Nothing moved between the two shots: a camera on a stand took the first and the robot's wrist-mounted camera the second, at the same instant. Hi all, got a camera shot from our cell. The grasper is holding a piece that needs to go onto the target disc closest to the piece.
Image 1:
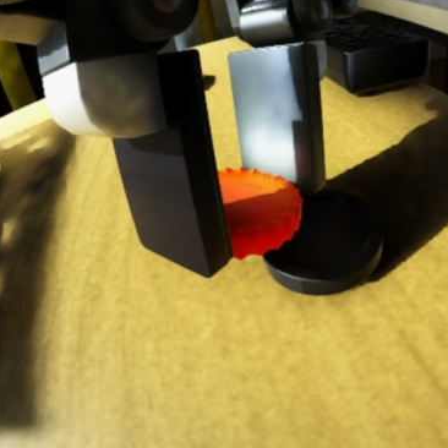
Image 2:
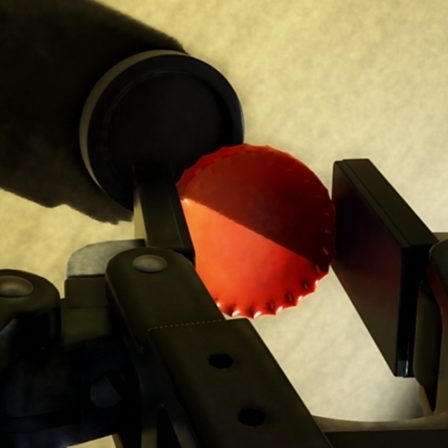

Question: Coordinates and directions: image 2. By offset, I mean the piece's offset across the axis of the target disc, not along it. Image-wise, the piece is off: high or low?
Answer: Low
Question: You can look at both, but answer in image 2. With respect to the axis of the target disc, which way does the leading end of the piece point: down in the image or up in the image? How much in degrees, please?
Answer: Down, 1.6°
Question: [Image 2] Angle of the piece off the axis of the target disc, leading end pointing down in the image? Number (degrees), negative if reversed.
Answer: 1.6
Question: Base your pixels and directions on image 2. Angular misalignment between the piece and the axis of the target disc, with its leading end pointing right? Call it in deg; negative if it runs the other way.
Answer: 13.3
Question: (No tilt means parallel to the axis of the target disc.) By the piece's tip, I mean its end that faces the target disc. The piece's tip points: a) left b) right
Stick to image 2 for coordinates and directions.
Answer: b
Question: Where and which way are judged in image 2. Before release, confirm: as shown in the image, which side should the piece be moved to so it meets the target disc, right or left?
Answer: Left
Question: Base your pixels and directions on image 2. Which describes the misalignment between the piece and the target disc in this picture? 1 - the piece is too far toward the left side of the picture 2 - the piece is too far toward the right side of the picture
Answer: 2
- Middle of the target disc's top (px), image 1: [320, 228]
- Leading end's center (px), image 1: [233, 218]
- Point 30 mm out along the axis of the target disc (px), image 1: [308, 122]
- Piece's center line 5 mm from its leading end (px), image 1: [232, 200]
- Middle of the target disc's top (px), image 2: [168, 137]
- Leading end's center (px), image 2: [245, 225]
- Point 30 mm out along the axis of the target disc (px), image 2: [232, 181]
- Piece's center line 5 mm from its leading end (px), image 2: [251, 233]
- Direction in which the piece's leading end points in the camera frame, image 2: [-0.02, -0.13, 0.99]
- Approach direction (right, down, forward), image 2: [-0.25, -0.15, 0.96]
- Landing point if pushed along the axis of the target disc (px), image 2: [227, 211]
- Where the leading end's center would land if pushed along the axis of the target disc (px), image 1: [241, 242]
